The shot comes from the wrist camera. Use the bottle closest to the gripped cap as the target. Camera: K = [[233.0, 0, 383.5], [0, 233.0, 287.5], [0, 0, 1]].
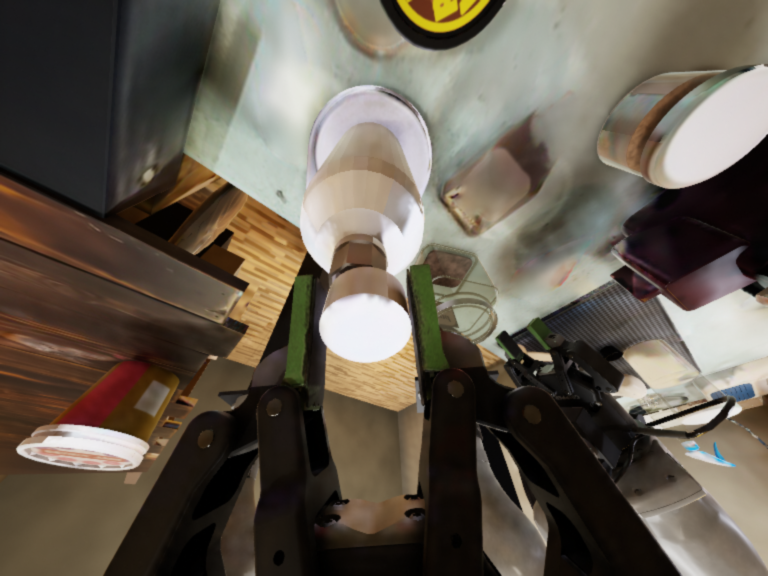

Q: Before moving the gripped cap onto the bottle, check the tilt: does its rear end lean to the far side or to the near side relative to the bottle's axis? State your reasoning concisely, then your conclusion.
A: If it were straight, the gripped cap would be seen about 44° from end-on
It's seen about 36° from end-on
Its rear end leans 44 - 36 = 8° to the near side, so its leading end points to the far side
Answer: near side

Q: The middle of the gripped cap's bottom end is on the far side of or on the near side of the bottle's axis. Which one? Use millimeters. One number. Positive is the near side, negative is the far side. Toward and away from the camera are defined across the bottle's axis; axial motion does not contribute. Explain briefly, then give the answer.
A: Leading end at (367, 301), bottle at (357, 286)
Gap along the axis ≈ 9.4 mm
Pushed straight on, it lands at (367, 286)
Its miss has a component of 1.1 px to the near side
Scale that way ≈ 1.66 px/mm
Offset = 1.1 / 1.66 = 0.7 mm
Answer: 0.7

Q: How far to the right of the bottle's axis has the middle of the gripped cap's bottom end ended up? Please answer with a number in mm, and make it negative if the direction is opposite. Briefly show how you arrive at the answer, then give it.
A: Leading end at (367, 301), bottle at (357, 286)
Gap along the axis ≈ 9.4 mm
Pushed straight on, it lands at (367, 286)
Its miss has a component of 10.2 px right
Scale that way ≈ 2.2 px/mm
Offset = 10.2 / 2.2 = 4.6 mm
Answer: 4.6

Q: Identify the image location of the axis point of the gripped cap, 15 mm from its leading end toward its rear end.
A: (366, 324)

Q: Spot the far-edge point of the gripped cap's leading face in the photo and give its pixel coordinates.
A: (364, 329)

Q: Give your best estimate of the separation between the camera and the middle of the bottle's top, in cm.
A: 10.7 cm

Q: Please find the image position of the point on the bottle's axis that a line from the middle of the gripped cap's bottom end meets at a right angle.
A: (356, 301)

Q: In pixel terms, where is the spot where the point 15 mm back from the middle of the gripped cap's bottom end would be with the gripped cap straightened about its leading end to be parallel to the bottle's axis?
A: (365, 328)
